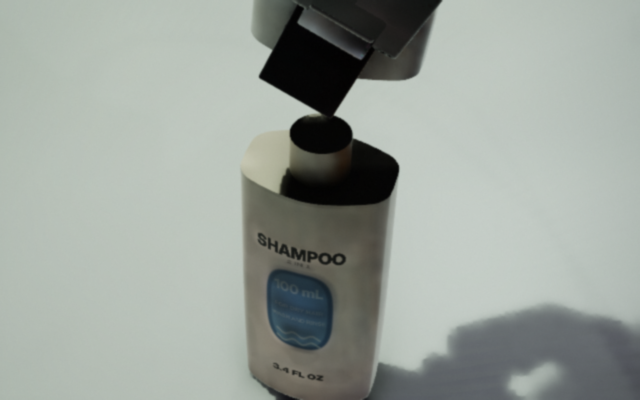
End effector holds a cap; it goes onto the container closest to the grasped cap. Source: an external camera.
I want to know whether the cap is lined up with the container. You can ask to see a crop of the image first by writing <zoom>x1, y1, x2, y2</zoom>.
<zoom>210, 0, 510, 300</zoom>
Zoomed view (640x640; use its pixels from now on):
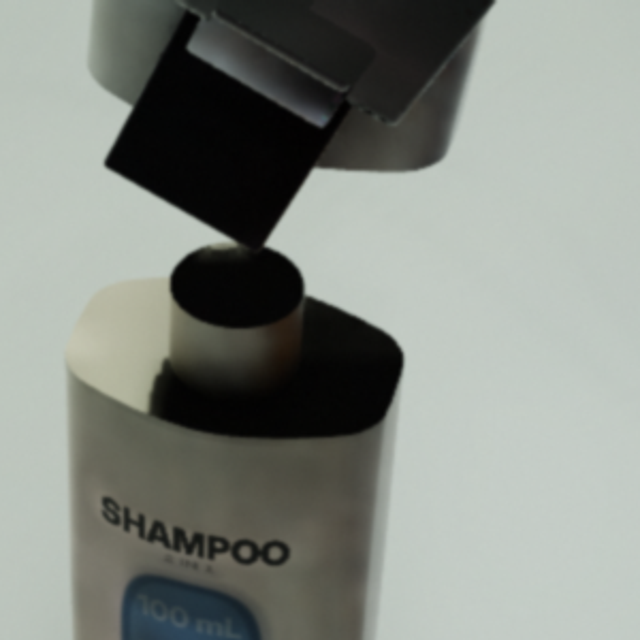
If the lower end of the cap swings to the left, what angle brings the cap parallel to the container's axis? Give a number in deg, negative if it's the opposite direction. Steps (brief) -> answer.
Lower end at [277, 79]
10 mm back along its center line: [288, 11]
If it were straight, that would be at [280, 9]
The difference has a component of 8.6 px to the right
At about 8.46 px/mm, that's 8.6 / 8.46 = 1.0 mm
Its back end leans asin(1.0 / 10) = 6° that way, so its lower end points to the left
Final answer: -6
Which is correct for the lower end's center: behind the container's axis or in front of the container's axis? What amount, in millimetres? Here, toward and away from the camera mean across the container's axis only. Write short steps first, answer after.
Lower end at [277, 79], container at [237, 283]
Gap along the axis ≈ 35.3 mm
Pushed straight on, it lands at [267, 300]
Its miss has a component of 15.4 px toward the viewer
Scale that way ≈ 4.9 px/mm
Offset = 15.4 / 4.9 = 3.1 mm
Final answer: in front, 3.1 mm
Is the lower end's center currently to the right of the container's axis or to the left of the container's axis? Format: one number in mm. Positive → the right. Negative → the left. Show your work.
Lower end at [277, 79], container at [237, 283]
Gap along the axis ≈ 35.3 mm
Pushed straight on, it lands at [267, 300]
Its miss has a component of 31.0 px to the right
Scale that way ≈ 7.55 px/mm
Offset = 31.0 / 7.55 = 4.1 mm
Final answer: 4.1
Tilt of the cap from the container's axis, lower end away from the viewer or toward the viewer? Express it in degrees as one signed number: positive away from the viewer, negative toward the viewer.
2
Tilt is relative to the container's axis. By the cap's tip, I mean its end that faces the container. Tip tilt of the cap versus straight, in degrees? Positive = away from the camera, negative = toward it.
+2°
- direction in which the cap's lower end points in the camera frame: [-0.12, 0.69, 0.71]
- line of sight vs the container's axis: 50°
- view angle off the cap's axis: 53°
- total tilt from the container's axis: 6°
